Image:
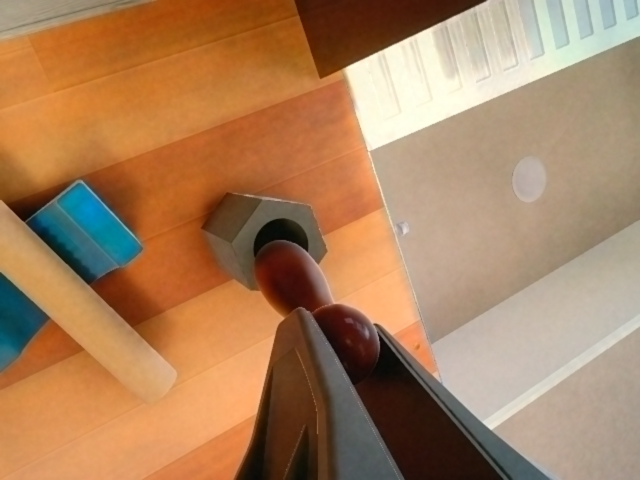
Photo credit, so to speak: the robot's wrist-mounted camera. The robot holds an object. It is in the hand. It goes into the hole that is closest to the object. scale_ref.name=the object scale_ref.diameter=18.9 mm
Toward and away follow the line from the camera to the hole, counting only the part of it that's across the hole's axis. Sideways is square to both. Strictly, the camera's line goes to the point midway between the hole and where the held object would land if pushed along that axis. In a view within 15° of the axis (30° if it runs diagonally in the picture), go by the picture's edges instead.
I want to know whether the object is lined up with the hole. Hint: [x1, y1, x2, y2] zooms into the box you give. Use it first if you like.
[180, 130, 420, 370]
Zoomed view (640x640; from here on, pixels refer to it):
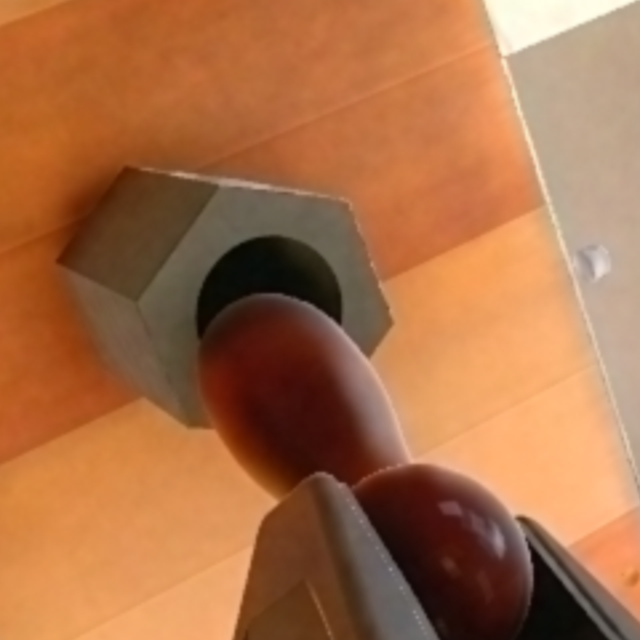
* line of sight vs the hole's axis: 22°
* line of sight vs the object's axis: 21°
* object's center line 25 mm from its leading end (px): (311, 423)
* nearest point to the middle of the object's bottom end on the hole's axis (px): (281, 317)
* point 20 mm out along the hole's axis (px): (331, 337)
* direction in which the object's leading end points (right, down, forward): [-0.28, -0.24, 0.93]
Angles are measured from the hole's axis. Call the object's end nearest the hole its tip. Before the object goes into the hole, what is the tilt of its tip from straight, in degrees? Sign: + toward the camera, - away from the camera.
-4°
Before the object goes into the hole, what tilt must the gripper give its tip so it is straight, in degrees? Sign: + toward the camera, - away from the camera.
+4°
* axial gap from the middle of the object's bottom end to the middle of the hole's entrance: 4 mm
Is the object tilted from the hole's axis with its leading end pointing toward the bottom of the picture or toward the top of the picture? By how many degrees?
9° up
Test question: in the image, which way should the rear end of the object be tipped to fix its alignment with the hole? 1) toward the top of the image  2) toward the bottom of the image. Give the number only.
1
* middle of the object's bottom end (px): (263, 357)
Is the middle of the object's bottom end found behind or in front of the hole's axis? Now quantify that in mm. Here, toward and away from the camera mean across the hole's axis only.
0 mm
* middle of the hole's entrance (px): (270, 313)
